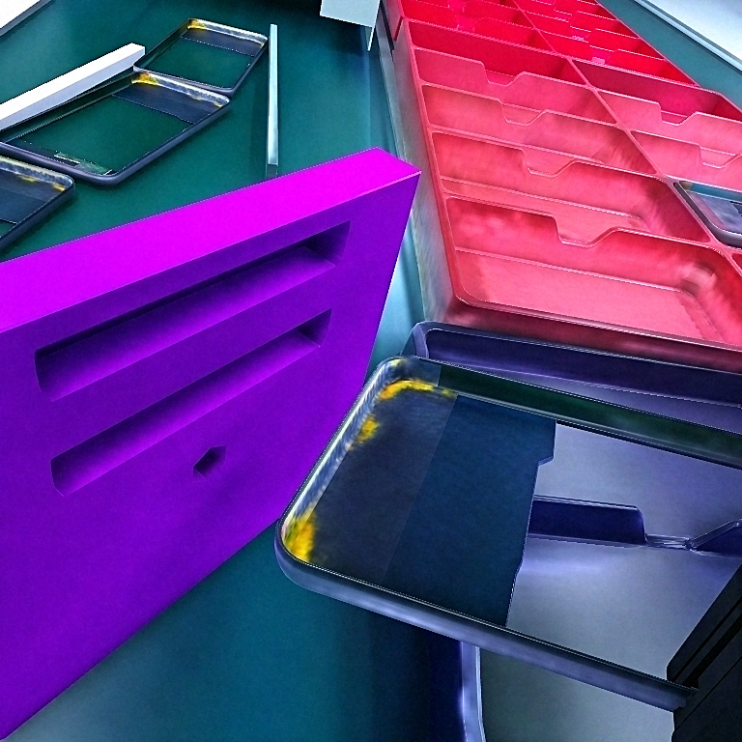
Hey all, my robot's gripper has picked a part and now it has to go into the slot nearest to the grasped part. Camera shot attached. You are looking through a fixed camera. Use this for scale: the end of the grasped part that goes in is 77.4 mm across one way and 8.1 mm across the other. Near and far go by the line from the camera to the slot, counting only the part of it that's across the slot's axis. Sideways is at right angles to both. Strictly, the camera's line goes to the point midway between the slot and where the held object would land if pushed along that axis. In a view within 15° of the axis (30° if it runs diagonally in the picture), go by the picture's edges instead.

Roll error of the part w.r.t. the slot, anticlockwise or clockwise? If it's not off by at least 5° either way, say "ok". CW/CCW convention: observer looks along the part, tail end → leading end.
ok
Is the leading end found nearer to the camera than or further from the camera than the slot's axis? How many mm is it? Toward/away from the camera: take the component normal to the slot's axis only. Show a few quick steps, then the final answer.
Leading end at [334, 441], slot at [215, 390]
Gap along the axis ≈ 30.0 mm
Pushed straight in, it lands at [241, 371]
Its miss has a component of 8.5 px further from the camera
Scale that way ≈ 2.16 px/mm
Offset = 8.5 / 2.16 = 3.9 mm
=> 3.9 mm further
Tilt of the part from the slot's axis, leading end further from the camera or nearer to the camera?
Nearer
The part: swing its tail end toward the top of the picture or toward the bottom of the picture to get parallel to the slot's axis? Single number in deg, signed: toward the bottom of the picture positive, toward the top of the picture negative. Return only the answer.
+21
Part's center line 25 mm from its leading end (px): [441, 470]
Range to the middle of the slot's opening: 16.1 cm
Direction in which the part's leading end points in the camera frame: [-0.95, -0.23, 0.22]
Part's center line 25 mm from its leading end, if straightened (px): [422, 507]
